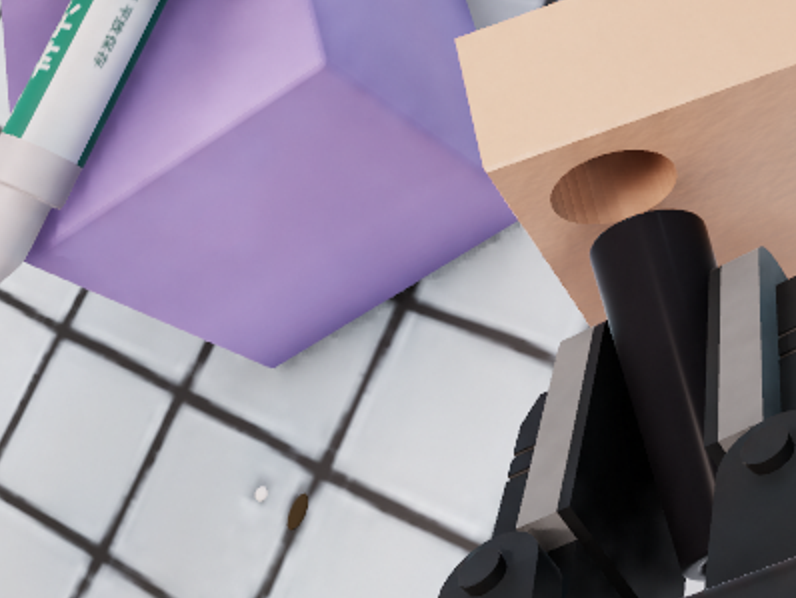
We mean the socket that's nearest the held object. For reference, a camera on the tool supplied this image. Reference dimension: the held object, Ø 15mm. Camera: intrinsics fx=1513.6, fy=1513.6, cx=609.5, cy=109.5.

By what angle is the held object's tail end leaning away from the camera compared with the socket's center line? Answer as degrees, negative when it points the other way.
2
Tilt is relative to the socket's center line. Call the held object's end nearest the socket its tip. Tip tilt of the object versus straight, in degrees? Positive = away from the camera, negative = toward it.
-2°
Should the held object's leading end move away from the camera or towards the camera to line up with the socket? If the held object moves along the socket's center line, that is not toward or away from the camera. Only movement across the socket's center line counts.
Towards
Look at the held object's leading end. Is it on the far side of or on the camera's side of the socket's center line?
Far side
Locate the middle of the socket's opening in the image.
(614, 188)
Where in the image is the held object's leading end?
(647, 240)
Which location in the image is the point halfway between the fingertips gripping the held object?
(701, 382)
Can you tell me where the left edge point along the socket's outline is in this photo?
(551, 206)
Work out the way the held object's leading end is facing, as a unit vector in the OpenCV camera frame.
[-0.24, -0.81, 0.54]
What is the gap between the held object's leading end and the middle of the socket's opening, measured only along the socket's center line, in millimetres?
5.2 mm
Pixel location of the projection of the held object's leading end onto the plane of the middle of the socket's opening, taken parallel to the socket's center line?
(637, 205)
